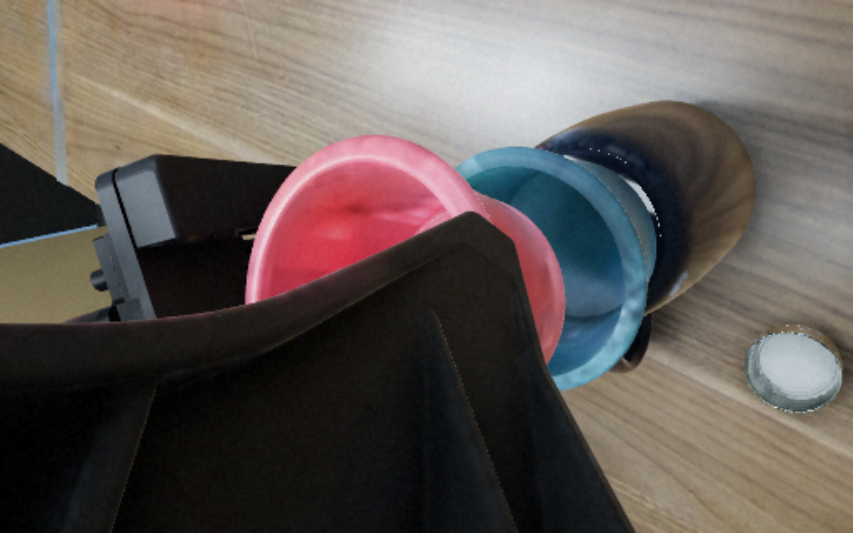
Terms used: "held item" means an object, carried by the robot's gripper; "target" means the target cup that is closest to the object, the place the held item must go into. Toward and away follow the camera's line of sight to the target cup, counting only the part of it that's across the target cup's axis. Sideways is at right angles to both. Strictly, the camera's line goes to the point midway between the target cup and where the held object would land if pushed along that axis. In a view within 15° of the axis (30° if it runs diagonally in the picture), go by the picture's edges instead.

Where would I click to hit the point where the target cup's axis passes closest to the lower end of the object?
[466, 304]
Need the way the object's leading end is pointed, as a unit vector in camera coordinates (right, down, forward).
[0.59, 0.00, 0.81]
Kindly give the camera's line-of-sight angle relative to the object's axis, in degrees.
32 deg
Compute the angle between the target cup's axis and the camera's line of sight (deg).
31 deg
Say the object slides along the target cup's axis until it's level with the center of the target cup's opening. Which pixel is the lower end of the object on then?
[523, 271]
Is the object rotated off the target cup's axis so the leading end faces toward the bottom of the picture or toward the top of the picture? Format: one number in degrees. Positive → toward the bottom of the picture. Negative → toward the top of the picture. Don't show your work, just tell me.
13
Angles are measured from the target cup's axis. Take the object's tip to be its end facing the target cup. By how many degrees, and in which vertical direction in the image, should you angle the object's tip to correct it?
13° up
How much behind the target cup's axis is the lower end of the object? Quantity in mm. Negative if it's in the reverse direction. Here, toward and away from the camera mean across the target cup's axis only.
-2.8
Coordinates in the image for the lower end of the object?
[473, 299]
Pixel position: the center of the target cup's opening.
[516, 275]
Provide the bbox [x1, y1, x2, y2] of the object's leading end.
[394, 198, 567, 401]
